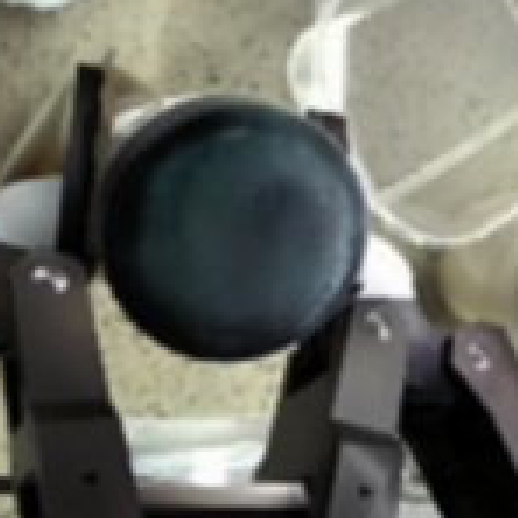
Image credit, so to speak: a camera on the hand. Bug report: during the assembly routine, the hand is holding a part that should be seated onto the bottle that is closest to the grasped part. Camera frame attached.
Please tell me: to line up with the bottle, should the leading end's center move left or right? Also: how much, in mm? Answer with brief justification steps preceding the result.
Leading end at (220, 216), bottle at (200, 183)
Gap along the axis ≈ 23.2 mm
Pushed straight on, it lands at (185, 209)
Its miss has a component of 14.2 px left
Scale that way ≈ 5.07 px/mm
Offset = 14.2 / 5.07 = 2.8 mm
Answer: right, 2.8 mm
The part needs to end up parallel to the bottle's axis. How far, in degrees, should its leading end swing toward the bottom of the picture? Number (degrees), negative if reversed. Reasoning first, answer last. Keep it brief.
Leading end at (220, 216)
10 mm back along its center line: (235, 233)
If it were straight, that would be at (239, 219)
The difference has a component of 14.2 px toward the bottom of the picture
At about 6.47 px/mm, that's 14.2 / 6.47 = 2.2 mm
Its rear end leans asin(2.2 / 10) = 13° that way, so its leading end points toward the top of the picture
Answer: 13
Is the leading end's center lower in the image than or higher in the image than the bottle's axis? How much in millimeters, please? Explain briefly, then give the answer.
Leading end at (220, 216), bottle at (200, 183)
Gap along the axis ≈ 23.2 mm
Pushed straight on, it lands at (185, 209)
Its miss has a component of 26.2 px toward the bottom of the picture
Scale that way ≈ 5.11 px/mm
Offset = 26.2 / 5.11 = 5.1 mm
Answer: lower, 5.1 mm
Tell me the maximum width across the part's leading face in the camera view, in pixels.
248 px
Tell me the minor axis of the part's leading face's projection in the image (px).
230 px
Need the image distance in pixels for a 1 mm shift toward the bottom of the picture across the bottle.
5.1
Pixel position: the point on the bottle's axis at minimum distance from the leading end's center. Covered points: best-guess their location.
(236, 185)
